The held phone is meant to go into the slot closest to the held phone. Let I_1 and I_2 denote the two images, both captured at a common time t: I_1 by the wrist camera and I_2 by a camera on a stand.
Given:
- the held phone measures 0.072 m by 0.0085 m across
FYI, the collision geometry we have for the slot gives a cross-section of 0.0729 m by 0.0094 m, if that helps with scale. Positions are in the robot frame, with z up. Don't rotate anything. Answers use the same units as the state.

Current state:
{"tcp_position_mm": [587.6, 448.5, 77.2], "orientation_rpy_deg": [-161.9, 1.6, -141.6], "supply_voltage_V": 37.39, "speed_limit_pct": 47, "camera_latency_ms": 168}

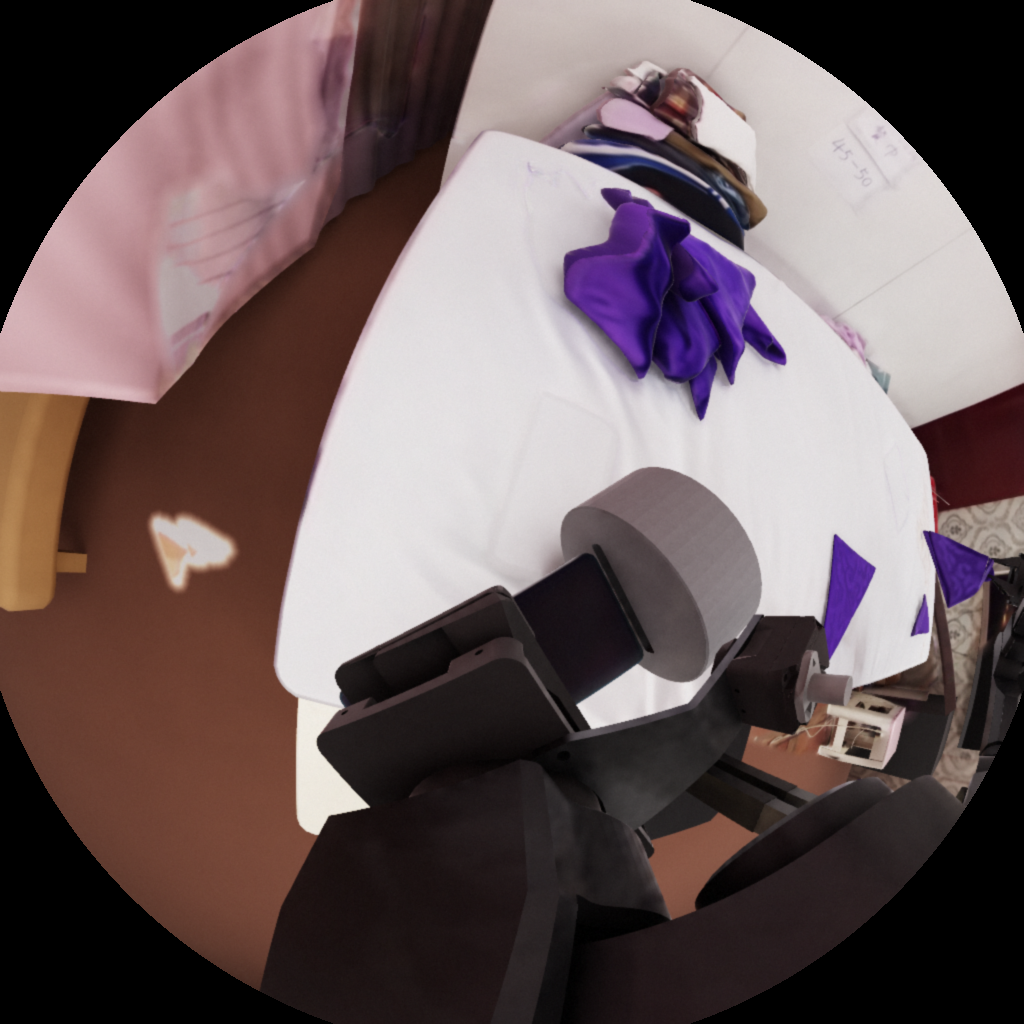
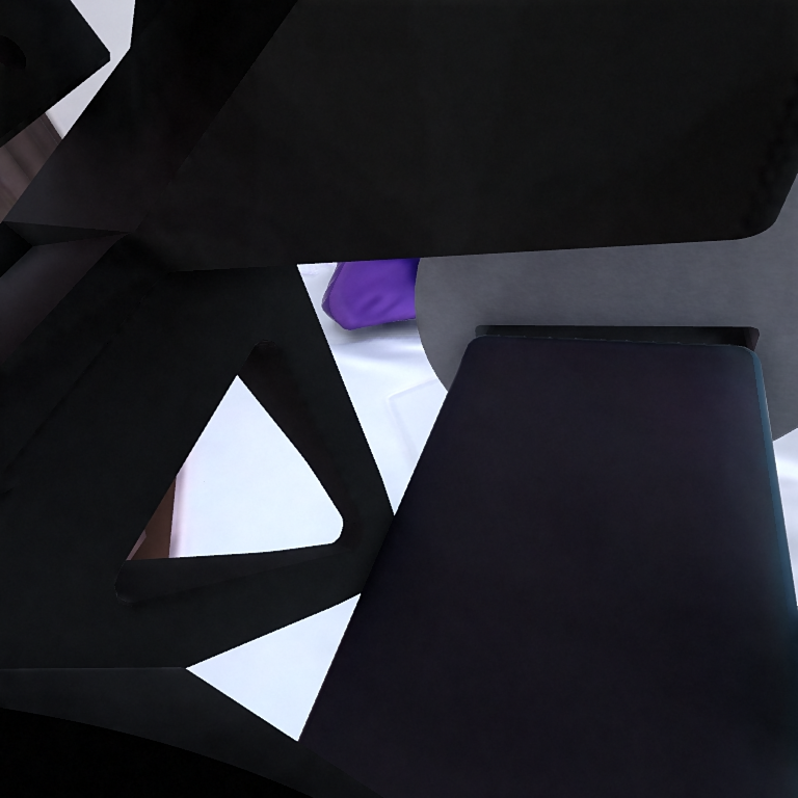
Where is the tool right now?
[587.6, 448.5, 77.2]
